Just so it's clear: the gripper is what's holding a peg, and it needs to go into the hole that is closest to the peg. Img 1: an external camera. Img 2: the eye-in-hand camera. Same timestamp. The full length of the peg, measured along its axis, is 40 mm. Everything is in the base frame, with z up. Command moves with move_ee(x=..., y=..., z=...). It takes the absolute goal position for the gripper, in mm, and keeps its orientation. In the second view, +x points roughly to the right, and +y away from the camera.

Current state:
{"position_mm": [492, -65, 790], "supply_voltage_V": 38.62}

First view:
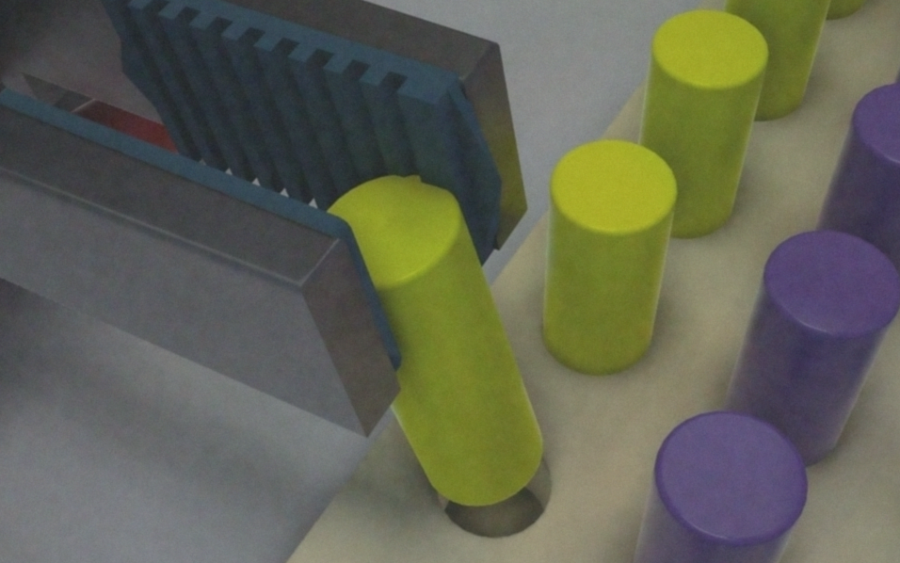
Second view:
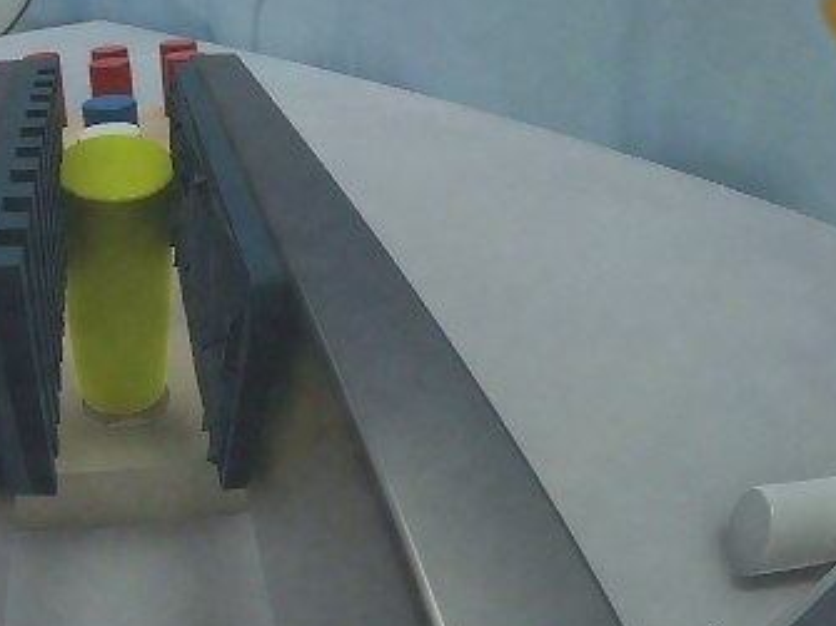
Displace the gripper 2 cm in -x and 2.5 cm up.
move_ee(x=472, y=-65, z=815)
